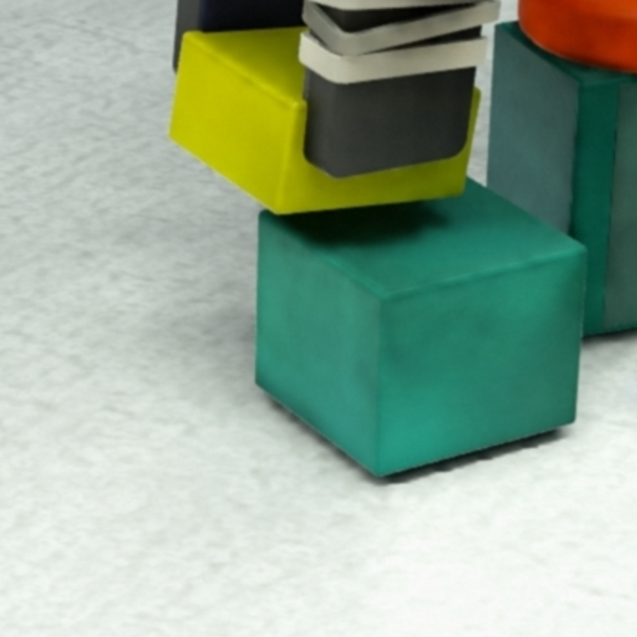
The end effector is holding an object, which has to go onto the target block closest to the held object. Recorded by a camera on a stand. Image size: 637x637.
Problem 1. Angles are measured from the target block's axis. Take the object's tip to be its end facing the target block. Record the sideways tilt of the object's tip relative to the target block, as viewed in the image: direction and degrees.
Left, 7.4°
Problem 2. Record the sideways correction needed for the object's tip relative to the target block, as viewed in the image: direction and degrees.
Right, 7.4°
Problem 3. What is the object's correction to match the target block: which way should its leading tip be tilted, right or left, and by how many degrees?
Right, 7.4 degrees
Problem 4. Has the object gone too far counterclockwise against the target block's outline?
Yes
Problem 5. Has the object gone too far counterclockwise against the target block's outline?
Yes
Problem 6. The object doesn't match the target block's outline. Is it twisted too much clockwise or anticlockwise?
anticlockwise
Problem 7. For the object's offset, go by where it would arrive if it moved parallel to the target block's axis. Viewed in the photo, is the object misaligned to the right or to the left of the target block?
Left
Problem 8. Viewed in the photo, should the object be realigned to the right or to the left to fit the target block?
Right
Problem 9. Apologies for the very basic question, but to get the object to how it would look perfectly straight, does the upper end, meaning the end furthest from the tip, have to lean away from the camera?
No
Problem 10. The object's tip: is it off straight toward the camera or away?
Toward, by 2.0°.
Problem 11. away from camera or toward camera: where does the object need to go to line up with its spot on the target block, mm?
toward camera, 4.5 mm
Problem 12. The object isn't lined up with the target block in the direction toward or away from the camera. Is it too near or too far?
Too far
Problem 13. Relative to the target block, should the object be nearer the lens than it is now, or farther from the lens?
Nearer
